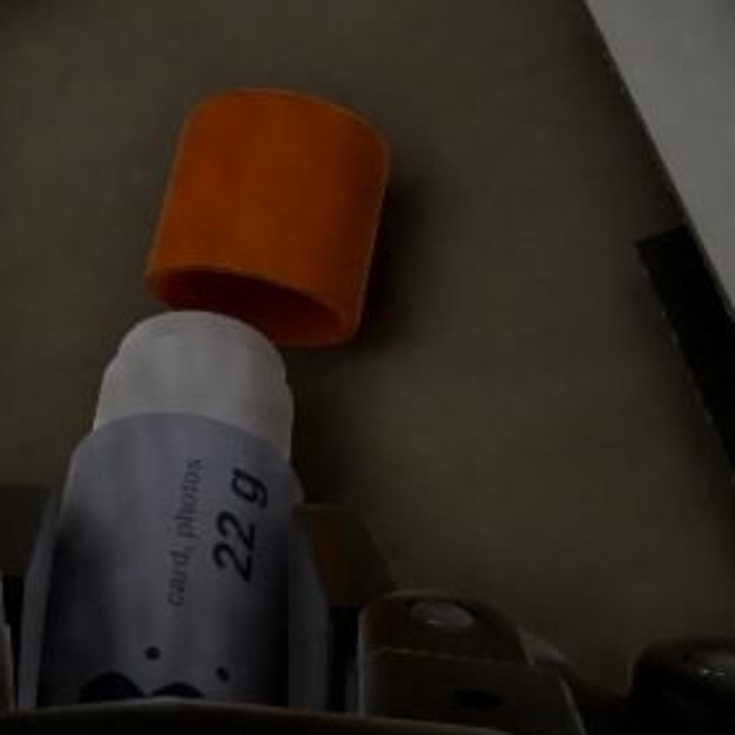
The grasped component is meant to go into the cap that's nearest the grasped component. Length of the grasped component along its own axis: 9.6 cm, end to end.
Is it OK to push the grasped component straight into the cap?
Not yet. Tilt the grasped component's tail end 4.2 degrees left and 26.5 degrees away from the camera, pivoting on its leading end. Shift the grasped component 4.1 mm right. Then guide it straight in.
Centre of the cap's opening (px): (248, 308)
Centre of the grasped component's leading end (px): (200, 369)
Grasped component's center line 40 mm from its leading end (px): (160, 656)
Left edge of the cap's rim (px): (154, 285)
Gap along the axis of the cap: 9.1 mm
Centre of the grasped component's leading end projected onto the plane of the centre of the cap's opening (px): (216, 301)
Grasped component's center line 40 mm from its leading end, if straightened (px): (123, 699)
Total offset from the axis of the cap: 4.1 mm
